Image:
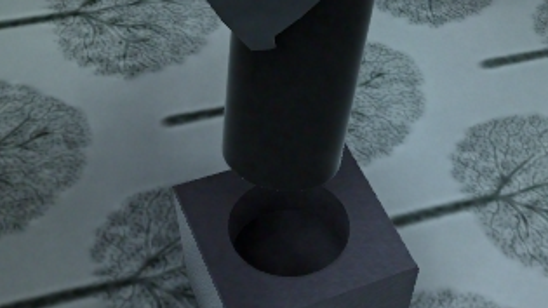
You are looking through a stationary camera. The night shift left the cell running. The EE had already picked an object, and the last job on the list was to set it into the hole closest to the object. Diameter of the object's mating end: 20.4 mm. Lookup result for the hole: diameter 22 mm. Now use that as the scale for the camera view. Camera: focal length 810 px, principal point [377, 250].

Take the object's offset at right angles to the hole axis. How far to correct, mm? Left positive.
-1.5 mm
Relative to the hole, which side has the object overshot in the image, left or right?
Left
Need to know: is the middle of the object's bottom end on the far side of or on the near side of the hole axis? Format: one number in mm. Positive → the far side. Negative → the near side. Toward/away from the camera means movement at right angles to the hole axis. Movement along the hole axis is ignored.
+5.7
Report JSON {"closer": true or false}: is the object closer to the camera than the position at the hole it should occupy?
{"closer": false}
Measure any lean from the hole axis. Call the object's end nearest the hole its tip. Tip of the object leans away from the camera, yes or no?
No
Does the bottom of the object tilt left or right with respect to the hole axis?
Left
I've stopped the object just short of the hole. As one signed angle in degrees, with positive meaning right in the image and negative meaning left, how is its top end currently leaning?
6°
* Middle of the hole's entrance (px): [289, 225]
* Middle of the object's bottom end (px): [281, 152]
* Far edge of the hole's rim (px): [289, 178]
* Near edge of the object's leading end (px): [282, 191]
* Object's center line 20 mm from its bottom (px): [296, 50]
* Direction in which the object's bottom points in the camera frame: [-0.20, 0.70, 0.69]
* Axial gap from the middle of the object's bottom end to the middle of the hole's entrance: 13.6 mm
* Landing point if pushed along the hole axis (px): [281, 200]
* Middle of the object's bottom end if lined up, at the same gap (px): [290, 178]
